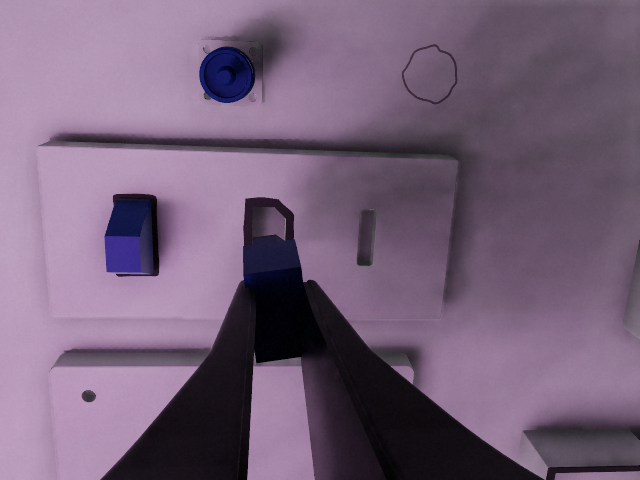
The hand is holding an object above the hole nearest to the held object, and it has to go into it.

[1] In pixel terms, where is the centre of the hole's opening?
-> (268, 237)
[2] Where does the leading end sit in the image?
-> (272, 266)
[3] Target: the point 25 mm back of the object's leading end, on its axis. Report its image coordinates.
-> (277, 313)
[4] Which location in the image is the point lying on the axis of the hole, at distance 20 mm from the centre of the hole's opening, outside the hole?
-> (269, 260)
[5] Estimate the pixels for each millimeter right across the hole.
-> 3.5
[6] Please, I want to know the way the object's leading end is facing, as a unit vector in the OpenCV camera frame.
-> [-0.12, -0.35, 0.93]
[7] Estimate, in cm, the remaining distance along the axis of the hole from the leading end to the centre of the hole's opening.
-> 2.47 cm
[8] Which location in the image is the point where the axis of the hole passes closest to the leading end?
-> (270, 266)
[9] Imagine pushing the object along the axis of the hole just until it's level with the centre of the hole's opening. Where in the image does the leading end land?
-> (270, 238)
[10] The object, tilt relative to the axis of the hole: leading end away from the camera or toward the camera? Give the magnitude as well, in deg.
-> toward, 4°
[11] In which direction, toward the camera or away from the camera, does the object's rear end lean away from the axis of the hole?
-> away
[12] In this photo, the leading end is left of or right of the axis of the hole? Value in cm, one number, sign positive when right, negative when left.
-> 0.05
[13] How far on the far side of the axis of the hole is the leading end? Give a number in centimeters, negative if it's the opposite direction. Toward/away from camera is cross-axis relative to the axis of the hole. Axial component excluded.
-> 0.01
